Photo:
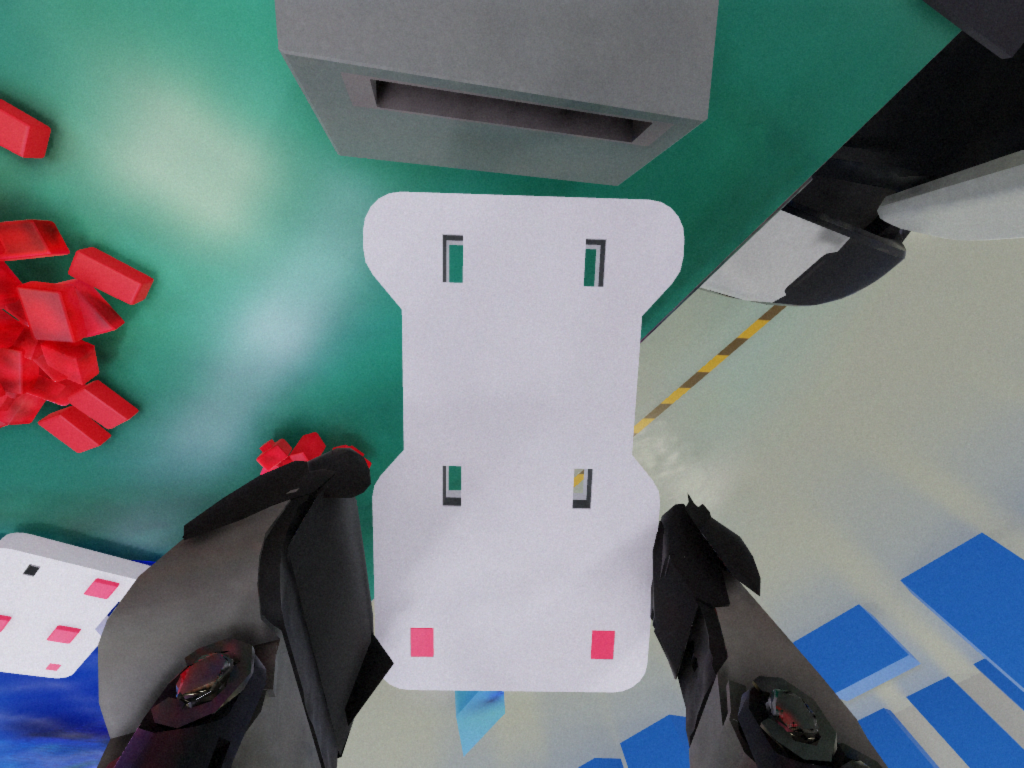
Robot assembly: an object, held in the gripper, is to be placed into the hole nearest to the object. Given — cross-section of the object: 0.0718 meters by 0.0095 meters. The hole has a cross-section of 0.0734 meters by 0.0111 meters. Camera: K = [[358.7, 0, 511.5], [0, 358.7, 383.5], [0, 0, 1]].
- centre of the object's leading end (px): (524, 203)
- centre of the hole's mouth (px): (518, 115)
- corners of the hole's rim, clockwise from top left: (369, 79), (653, 122), (631, 142), (376, 107)
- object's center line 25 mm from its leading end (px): (521, 312)
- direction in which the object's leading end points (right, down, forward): [0.03, -0.99, -0.13]
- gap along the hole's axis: 27.7 mm
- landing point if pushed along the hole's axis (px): (528, 69)
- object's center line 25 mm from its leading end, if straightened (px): (522, 313)

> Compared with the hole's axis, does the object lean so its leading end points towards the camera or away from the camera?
away

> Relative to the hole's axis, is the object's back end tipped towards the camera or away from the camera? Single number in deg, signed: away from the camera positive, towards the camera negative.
-2

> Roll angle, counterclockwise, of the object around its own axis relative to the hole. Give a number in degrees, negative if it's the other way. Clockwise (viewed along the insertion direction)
12

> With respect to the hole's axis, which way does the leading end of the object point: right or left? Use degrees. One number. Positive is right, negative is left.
0

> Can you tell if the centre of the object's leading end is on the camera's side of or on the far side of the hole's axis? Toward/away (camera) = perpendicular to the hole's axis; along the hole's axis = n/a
camera's side
